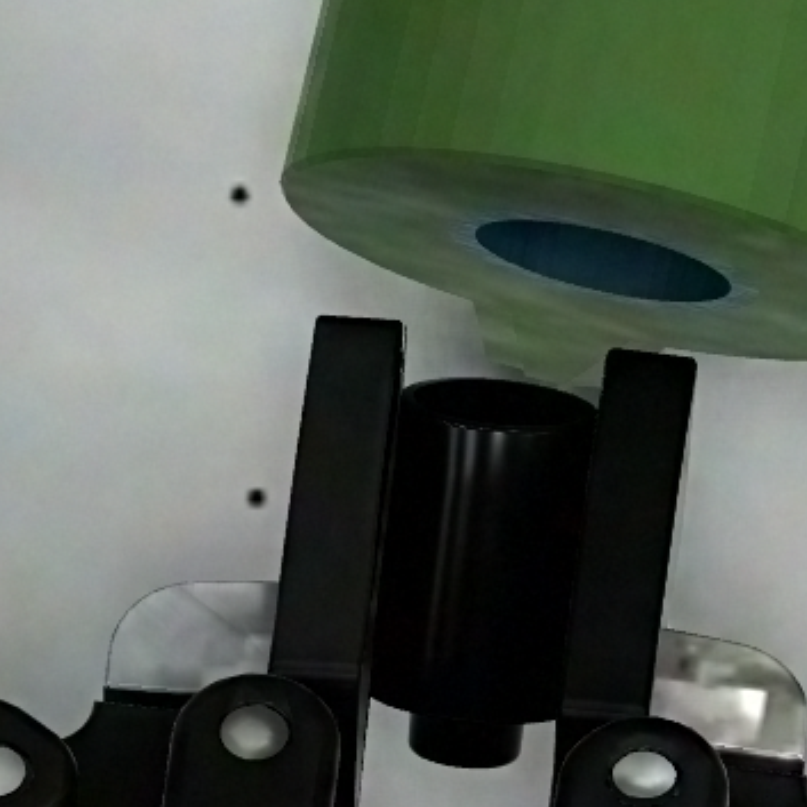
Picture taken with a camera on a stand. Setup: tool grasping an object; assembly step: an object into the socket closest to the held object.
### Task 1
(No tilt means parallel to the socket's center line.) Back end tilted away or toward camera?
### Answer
away

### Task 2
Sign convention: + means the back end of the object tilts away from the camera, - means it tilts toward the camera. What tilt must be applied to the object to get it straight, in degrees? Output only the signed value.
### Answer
-26

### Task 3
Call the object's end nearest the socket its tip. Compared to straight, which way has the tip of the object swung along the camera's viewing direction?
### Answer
Toward the camera

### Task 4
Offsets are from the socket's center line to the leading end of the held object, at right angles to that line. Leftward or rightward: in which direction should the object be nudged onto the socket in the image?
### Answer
Rightward

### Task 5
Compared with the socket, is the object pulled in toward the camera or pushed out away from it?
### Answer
Pulled in

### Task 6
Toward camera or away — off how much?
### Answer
1.3 mm toward the camera.

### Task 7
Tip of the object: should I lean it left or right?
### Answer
Right.
